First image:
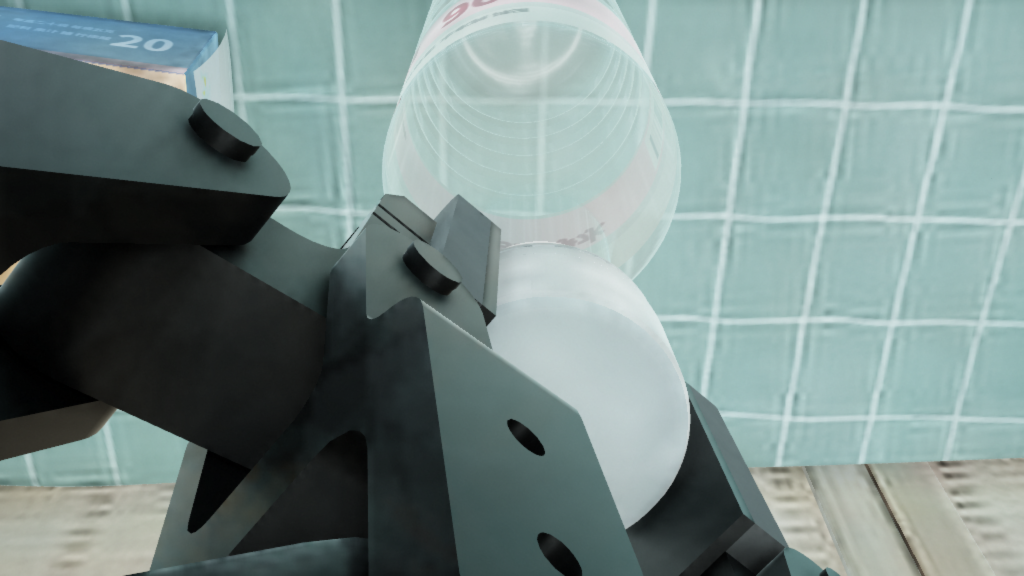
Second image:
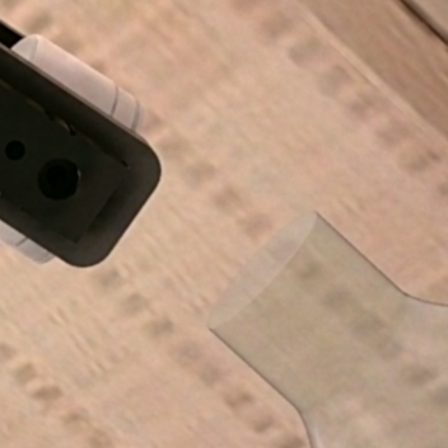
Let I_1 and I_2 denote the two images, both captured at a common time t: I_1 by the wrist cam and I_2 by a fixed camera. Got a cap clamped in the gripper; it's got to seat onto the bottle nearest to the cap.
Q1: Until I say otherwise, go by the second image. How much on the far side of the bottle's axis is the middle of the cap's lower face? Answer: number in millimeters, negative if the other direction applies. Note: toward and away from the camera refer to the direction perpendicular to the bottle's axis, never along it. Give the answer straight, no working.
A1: -7.2
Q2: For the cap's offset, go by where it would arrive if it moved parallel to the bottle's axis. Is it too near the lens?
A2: Yes
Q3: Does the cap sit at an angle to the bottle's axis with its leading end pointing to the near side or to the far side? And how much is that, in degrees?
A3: Far side, 6°
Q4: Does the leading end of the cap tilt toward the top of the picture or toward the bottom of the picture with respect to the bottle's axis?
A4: Up
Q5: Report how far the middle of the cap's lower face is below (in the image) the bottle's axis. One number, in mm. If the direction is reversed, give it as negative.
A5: +8.5
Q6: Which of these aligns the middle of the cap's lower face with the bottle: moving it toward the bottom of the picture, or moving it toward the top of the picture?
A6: Up
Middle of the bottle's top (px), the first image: x=539, y=313
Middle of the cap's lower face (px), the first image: x=540, y=358
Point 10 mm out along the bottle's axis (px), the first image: x=540, y=346
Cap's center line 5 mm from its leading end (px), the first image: x=542, y=373
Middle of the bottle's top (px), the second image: x=261, y=269
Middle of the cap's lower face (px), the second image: x=89, y=183
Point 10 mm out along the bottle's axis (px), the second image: x=216, y=228
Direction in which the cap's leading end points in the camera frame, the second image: [0.82, 0.54, 0.21]
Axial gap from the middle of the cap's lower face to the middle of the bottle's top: 31.3 mm
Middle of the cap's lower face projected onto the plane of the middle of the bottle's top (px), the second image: x=231, y=313
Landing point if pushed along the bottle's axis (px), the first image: x=535, y=252
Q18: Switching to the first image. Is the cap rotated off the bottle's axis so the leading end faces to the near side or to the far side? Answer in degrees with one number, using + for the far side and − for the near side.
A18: +11
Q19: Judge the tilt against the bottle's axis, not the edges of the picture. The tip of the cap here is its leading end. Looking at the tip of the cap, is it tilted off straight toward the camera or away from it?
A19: Away
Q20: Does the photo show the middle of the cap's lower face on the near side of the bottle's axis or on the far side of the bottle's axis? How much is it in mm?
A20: Near side, 11.1 mm
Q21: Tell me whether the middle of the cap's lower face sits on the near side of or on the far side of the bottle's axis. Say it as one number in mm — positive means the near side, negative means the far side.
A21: +11.1
